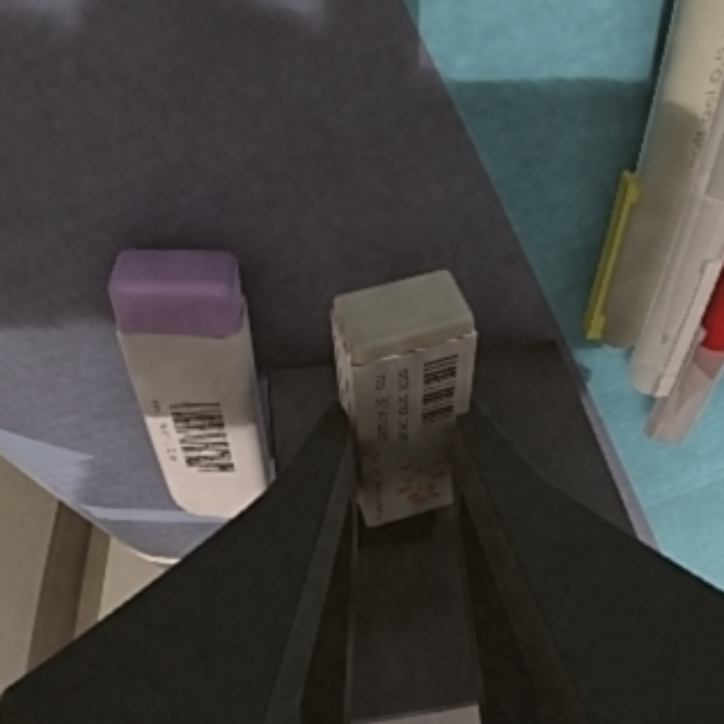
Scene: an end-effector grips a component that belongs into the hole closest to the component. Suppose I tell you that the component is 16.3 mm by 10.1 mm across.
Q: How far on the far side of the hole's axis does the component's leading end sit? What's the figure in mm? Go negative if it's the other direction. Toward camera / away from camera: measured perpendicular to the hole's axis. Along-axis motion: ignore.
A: 0.2
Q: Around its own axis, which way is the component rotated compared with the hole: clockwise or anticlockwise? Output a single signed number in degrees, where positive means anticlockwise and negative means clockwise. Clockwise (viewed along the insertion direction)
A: 8
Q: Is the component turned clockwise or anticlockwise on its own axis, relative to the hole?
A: Anticlockwise
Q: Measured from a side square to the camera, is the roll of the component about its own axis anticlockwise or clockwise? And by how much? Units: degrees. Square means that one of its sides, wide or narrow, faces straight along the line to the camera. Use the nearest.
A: Anticlockwise, 19 degrees
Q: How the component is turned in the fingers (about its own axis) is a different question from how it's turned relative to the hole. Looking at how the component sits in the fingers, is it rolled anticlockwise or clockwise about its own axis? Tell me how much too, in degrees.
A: Anticlockwise, 17 degrees
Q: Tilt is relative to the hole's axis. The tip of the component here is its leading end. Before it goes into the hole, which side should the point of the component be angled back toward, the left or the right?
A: It should be angled back toward the left.
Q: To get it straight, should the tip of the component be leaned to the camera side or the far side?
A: Lean it 2° to the camera side.
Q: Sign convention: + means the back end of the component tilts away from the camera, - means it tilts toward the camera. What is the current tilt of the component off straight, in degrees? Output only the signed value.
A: -2
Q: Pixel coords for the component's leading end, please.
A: (403, 494)
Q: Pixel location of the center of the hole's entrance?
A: (399, 511)
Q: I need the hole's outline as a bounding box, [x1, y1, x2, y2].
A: [340, 473, 460, 550]
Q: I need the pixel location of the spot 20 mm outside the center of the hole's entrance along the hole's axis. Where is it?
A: (406, 455)
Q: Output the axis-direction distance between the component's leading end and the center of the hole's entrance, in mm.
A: 6.1 mm
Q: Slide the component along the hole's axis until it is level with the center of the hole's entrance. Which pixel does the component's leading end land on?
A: (401, 510)
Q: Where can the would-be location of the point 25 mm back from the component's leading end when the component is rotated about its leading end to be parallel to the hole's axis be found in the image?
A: (413, 416)
